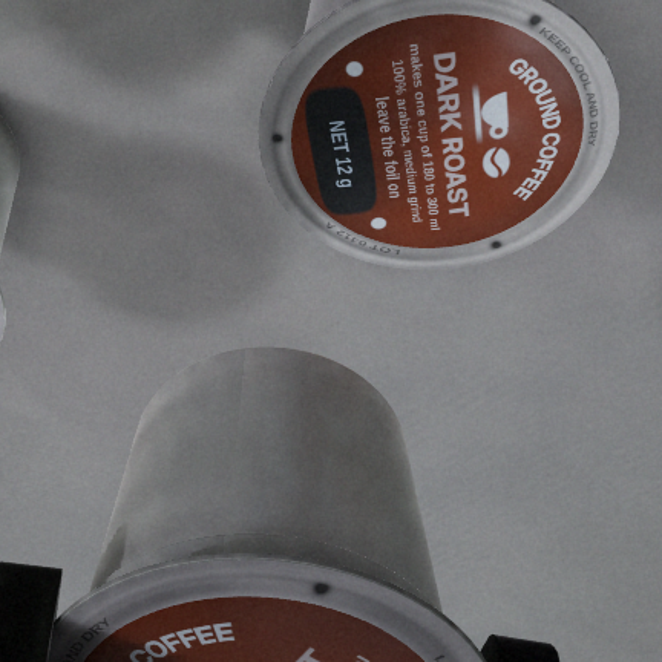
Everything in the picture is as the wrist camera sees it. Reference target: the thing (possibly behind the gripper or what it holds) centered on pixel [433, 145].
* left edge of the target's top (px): [280, 146]
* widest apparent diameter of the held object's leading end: 270 px
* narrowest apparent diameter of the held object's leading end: 204 px
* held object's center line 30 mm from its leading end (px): [262, 620]
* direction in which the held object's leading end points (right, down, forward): [0.10, -0.57, 0.81]
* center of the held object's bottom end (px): [269, 451]
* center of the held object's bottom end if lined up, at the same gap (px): [444, 334]
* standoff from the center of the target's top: 38.0 mm
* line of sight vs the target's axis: 36°
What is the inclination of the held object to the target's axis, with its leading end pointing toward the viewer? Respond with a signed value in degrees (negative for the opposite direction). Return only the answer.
-11
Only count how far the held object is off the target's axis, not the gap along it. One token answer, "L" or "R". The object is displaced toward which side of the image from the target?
L
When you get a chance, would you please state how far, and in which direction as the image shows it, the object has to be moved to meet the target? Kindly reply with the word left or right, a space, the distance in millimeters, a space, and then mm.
right 22.0 mm
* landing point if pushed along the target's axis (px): [284, 266]
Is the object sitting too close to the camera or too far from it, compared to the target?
Too far
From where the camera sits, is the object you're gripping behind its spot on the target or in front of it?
Behind
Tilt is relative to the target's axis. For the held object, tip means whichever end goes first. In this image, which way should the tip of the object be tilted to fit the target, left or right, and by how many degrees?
Right, 3 degrees
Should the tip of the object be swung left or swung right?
It should be swung right.
